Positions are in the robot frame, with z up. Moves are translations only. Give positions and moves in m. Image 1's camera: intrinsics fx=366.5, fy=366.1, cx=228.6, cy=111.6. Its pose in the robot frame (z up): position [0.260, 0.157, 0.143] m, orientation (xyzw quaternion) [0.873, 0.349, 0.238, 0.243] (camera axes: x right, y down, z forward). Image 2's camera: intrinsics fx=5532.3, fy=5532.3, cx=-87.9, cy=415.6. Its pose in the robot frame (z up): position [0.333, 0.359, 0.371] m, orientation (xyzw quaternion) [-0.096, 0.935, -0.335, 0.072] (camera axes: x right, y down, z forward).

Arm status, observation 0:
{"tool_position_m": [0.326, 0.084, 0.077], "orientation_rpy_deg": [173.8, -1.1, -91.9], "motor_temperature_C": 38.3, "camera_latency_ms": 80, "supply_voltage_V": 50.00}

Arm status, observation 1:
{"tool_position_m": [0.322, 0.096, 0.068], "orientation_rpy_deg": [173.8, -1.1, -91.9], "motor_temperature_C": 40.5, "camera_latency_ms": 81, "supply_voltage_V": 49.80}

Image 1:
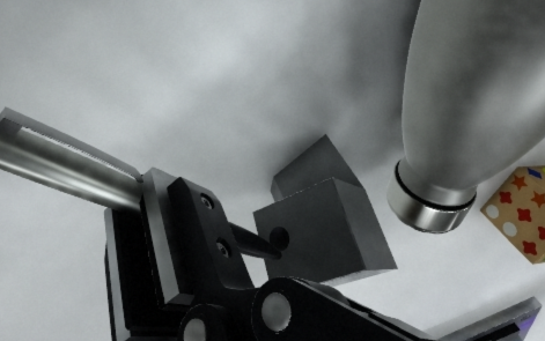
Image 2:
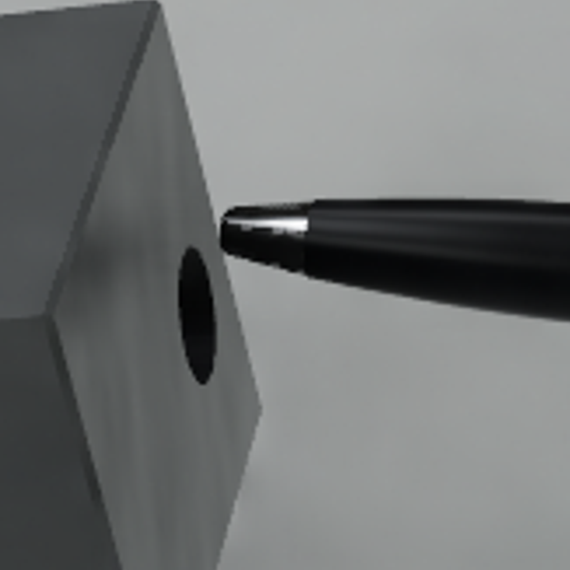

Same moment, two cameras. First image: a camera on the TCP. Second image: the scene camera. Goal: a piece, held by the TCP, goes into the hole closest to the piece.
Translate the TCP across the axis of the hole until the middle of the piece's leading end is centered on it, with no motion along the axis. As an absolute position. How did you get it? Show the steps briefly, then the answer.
Now at [0.322, 0.096, 0.068]
Move by [-0.002, 0.002, -0.007]
x: 0.322 - 0.002 = 0.320
y: 0.096 + 0.002 = 0.098
z: 0.068 - 0.007 = 0.061
Answer: [0.320, 0.098, 0.061]

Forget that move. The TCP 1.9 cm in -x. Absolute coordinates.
[0.303, 0.096, 0.068]

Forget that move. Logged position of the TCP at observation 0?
[0.326, 0.084, 0.077]

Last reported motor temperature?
40.5 C
